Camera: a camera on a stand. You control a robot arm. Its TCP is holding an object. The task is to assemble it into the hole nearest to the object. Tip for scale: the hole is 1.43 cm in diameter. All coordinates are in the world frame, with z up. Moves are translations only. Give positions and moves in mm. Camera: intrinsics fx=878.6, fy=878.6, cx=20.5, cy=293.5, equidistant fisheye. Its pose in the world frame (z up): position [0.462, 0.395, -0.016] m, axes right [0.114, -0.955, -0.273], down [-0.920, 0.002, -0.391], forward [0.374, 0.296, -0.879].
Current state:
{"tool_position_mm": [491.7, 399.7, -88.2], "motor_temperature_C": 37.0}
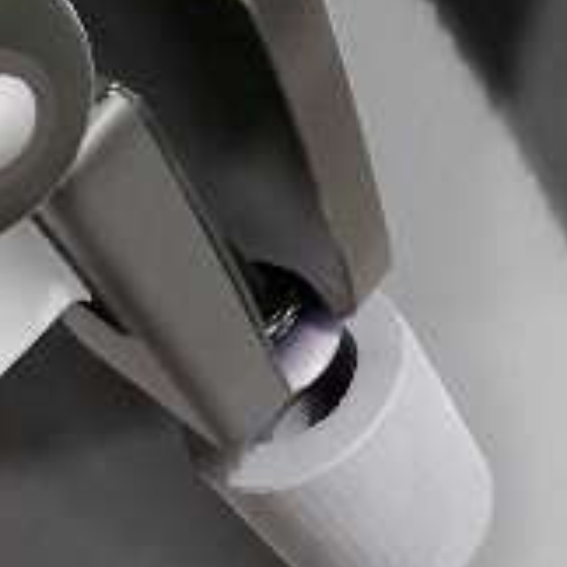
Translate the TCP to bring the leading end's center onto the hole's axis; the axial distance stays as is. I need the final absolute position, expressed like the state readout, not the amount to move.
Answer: [491.4, 401.3, -89.0]
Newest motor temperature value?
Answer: 37.0 C
